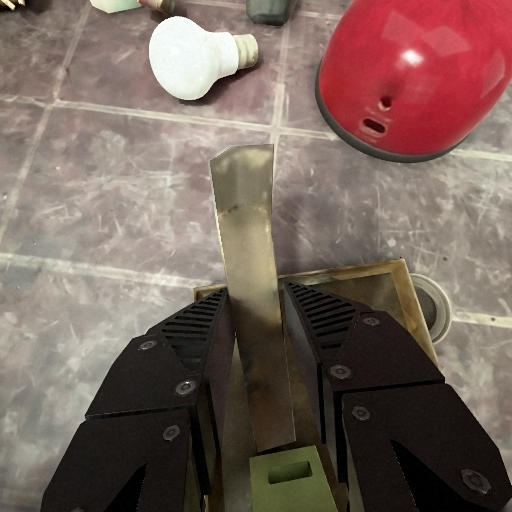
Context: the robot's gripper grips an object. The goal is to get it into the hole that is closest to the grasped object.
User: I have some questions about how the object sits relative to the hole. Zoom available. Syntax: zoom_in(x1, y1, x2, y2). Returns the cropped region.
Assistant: zoom_in(180, 252, 440, 512)
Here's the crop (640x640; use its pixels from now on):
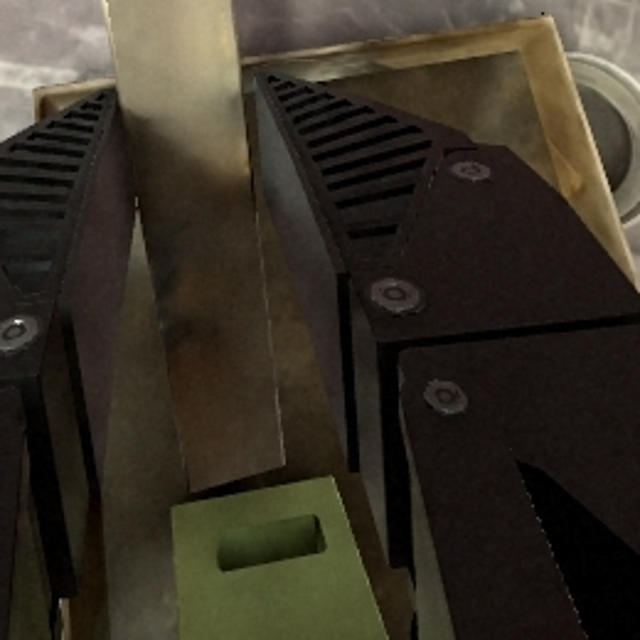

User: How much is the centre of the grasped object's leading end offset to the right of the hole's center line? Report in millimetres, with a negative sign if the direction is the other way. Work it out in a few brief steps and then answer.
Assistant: Leading end at [234, 470], hole at [269, 541]
Gap along the axis ≈ 19.6 mm
Pushed straight in, it lands at [245, 543]
Its miss has a component of 24.2 px to the left
Scale that way ≈ 4.41 px/mm
Offset = 24.2 / 4.41 = 5.5 mm
Answer: -5.5

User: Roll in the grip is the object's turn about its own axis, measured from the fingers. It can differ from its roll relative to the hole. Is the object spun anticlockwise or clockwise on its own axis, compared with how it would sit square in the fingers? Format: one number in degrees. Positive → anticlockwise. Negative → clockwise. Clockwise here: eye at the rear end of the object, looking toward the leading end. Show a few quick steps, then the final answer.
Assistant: Across its leading end, its midline runs from [186, 482] to [282, 458]
Square in the fingers, that would run from [186, 476] to [283, 463]
So it's rolled about 7° anticlockwise
Answer: +7

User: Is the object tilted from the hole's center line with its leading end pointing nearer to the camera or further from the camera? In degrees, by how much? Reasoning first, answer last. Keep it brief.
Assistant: Leading end at [234, 470]
50 mm back along its center line: [206, 266]
If it were straight, that would be at [205, 266]
The difference has a component of 0.3 px nearer to the camera
At about 2.78 px/mm, that's 0.3 / 2.78 = 0.1 mm
Its rear end leans asin(0.1 / 50) = 0° that way
Answer: 0 degrees

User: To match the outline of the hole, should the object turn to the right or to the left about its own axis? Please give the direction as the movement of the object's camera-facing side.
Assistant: Left

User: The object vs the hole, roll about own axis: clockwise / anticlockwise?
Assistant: Anticlockwise
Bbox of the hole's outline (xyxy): [213, 512, 328, 573]
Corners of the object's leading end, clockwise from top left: [184, 468], [277, 445], [287, 472], [188, 496]
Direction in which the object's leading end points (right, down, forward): [0.13, 0.98, 0.18]
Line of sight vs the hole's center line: 39 degrees
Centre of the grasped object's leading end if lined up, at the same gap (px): [259, 468]
